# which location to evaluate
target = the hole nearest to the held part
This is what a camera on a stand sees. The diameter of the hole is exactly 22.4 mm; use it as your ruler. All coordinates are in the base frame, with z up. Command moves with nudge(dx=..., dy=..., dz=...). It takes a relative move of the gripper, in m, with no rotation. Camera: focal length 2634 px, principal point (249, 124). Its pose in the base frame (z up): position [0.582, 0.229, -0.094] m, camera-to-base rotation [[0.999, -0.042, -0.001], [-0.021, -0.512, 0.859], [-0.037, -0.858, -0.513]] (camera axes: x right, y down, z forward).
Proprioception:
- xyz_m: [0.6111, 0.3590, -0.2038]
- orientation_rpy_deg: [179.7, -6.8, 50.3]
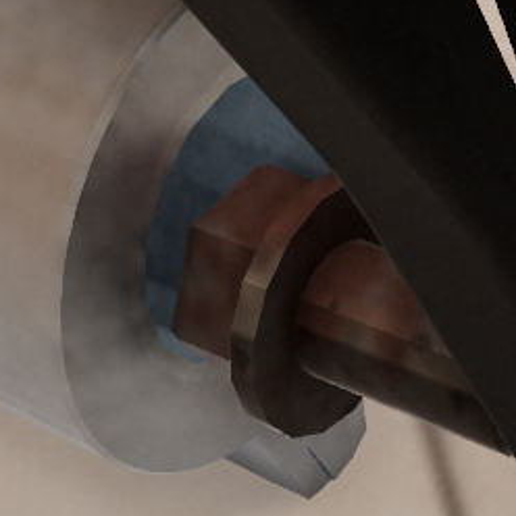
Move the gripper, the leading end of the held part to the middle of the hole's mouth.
nudge(dx=0.0011, dy=0.0033, dz=0.0024)
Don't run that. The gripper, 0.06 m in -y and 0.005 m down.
nudge(dx=0.0000, dy=-0.0600, dz=-0.0050)
